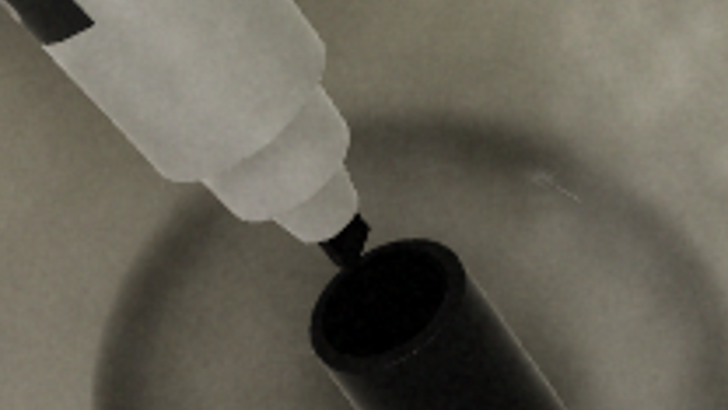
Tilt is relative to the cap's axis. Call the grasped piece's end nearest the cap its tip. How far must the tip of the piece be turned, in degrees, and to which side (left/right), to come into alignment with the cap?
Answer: 3 degrees, left
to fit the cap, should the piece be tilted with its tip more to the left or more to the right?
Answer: left
